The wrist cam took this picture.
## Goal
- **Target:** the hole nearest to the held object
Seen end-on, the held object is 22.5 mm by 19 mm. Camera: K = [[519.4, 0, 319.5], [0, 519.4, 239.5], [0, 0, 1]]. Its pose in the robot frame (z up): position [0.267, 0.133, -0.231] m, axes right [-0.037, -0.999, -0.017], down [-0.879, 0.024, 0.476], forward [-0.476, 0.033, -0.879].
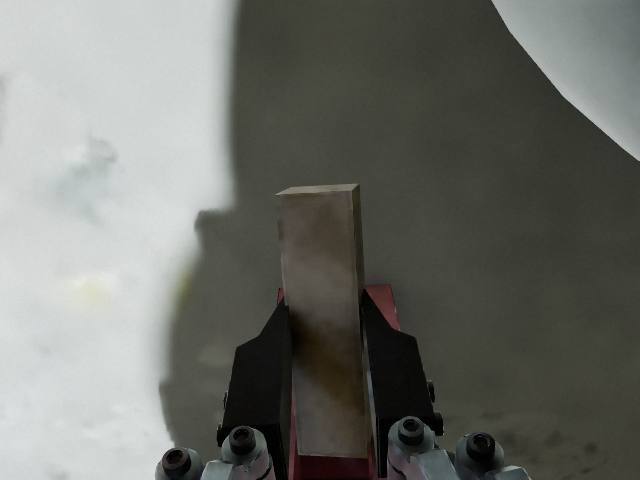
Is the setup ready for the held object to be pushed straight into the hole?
Not yet. Swing the held object's back end 17° toward the camera, pivoting on its leading end. Roll it 9° counterclockwise, as seen from its back end. Shift the held object 1.6 mm left. Then slide it straight in.
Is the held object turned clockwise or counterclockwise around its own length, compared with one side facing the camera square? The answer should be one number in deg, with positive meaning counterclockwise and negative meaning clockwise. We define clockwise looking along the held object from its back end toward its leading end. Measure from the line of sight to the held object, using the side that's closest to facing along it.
-11
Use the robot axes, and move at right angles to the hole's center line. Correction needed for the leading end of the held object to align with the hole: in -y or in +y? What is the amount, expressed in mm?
+y, 1.6 mm
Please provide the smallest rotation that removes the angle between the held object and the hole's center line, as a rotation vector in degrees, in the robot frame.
[0, -17, -2]
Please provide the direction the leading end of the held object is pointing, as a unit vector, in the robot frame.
[-0.96, -0.04, 0.29]
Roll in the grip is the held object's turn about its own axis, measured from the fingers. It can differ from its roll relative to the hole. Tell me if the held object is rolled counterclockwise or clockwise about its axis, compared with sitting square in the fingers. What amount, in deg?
clockwise, 10°
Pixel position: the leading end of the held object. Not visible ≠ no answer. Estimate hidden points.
(337, 439)
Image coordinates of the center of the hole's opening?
(332, 450)
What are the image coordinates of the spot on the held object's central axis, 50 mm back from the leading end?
(326, 296)
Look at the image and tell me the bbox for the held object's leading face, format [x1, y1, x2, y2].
[297, 422, 373, 459]
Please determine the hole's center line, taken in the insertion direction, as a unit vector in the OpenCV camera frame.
[0.05, 0.88, 0.48]
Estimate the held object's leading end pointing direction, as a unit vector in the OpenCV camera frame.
[0.07, 0.98, 0.20]
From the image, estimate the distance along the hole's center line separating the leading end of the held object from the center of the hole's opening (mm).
4.4 mm
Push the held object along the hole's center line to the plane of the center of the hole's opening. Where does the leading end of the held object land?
(337, 448)
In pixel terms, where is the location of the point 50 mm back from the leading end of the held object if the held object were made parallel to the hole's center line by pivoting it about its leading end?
(331, 318)
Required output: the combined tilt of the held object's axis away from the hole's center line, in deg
17°
